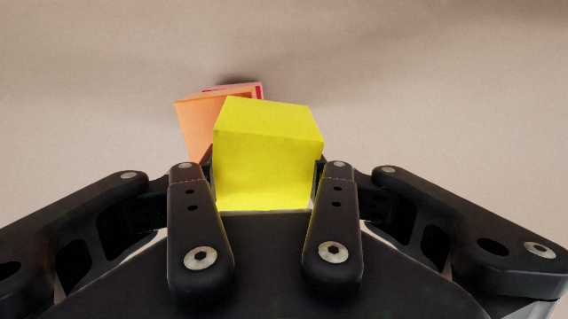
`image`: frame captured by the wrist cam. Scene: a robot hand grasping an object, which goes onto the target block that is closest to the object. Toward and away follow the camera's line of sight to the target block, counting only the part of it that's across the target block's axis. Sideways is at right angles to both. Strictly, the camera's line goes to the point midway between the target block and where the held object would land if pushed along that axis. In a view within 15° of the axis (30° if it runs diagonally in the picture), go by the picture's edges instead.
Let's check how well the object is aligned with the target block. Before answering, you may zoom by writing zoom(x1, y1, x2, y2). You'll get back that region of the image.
zoom(70, 0, 330, 260)
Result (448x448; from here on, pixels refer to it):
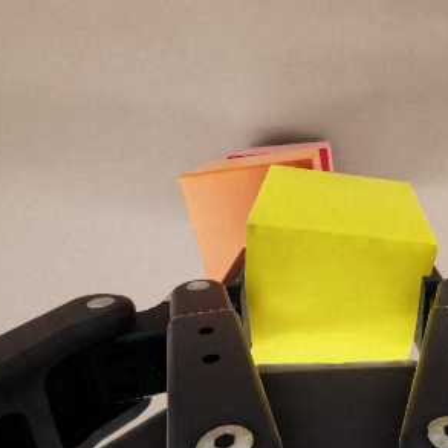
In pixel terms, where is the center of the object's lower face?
[333, 236]
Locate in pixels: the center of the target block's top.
[259, 231]
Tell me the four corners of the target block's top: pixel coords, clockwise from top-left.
[176, 175], [312, 157], [333, 281], [212, 299]
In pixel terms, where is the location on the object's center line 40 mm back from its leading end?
[334, 295]
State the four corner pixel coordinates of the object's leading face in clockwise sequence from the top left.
[270, 163], [410, 182], [385, 295], [265, 284]
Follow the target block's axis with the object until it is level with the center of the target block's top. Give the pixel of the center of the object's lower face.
[334, 231]
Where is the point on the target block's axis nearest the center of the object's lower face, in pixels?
[256, 236]
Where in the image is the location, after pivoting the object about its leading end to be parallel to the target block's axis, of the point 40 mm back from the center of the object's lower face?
[332, 274]
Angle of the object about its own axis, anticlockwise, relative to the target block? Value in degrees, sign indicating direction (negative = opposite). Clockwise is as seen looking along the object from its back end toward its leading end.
-15
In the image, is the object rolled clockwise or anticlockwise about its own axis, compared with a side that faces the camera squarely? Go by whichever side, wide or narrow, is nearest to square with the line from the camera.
clockwise
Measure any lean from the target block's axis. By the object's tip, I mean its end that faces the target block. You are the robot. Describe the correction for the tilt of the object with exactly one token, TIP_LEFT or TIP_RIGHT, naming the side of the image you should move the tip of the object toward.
TIP_RIGHT
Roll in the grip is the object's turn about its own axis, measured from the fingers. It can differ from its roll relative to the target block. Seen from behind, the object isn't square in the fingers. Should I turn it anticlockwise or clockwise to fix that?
anticlockwise
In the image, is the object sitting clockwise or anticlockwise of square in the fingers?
clockwise
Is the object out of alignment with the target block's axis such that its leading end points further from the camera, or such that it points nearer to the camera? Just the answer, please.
nearer
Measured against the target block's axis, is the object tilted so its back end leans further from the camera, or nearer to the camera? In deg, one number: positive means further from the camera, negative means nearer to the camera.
9
